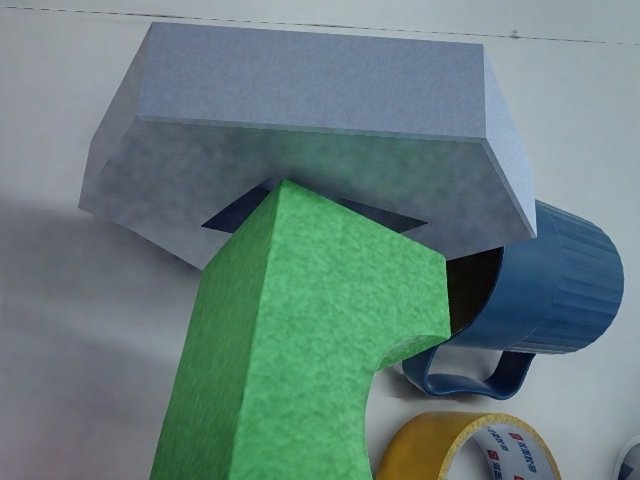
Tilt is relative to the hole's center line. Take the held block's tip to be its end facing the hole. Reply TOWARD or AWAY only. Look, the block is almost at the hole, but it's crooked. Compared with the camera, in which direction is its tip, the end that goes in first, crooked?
AWAY
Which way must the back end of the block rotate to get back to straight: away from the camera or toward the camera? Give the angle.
Away from the camera, 19°
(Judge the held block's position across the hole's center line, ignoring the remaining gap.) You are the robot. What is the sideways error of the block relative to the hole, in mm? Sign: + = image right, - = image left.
+3.4 mm
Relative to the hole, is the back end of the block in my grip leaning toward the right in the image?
No
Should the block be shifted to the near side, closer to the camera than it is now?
No
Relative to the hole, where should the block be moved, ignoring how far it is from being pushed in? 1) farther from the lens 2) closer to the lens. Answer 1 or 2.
1
